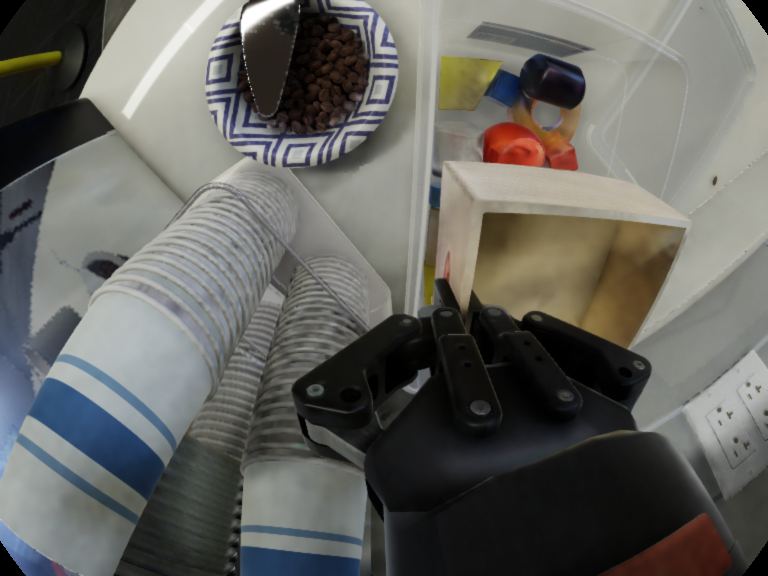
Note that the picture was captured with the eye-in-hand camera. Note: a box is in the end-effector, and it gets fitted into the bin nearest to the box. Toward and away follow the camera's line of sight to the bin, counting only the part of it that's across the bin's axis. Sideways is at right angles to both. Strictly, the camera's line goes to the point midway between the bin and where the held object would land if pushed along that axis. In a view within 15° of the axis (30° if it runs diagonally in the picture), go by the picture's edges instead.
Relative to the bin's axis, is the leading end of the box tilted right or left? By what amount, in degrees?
Left, 1°
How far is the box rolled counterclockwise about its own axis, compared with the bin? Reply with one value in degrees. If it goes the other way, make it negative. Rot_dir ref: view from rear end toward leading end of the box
2
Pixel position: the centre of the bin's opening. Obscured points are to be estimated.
[552, 250]
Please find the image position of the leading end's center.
[531, 263]
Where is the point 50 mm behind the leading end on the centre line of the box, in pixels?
[563, 311]
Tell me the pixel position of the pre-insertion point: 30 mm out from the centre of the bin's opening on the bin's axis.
[571, 274]
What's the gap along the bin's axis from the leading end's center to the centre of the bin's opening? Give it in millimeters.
8.4 mm
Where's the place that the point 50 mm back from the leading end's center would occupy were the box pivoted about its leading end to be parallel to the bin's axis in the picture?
[563, 312]
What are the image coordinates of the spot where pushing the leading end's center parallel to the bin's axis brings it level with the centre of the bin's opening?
[526, 256]
